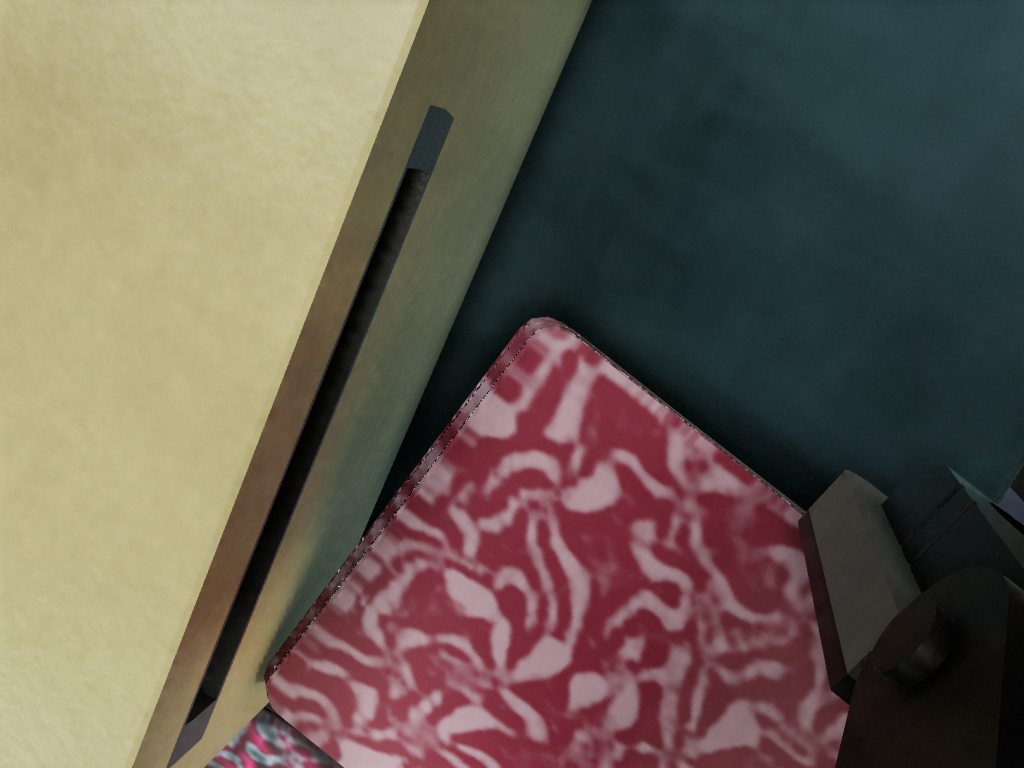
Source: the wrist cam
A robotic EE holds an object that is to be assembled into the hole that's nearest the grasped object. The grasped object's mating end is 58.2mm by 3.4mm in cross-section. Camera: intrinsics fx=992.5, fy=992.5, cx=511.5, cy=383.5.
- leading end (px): (383, 507)
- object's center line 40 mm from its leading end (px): (667, 734)
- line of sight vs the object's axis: 87 degrees
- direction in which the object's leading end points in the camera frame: [-0.79, -0.62, 0.03]
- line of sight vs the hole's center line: 73 degrees
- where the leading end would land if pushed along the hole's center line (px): (334, 482)

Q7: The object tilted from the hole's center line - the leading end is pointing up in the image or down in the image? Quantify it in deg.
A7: up, 10 degrees

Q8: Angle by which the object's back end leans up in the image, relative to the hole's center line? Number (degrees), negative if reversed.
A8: -10

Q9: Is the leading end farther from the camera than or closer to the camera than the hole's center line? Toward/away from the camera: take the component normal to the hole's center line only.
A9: farther

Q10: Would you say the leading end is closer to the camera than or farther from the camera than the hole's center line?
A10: farther

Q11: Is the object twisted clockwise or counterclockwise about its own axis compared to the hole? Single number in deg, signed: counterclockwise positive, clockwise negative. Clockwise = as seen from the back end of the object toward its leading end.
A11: 1

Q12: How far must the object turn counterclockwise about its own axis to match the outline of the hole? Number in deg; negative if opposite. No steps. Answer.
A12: -1

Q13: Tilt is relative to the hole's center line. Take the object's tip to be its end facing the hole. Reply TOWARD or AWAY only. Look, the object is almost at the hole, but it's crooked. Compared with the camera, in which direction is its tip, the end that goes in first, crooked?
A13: TOWARD

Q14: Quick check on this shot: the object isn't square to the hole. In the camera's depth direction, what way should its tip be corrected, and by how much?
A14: Away from the camera, 8°
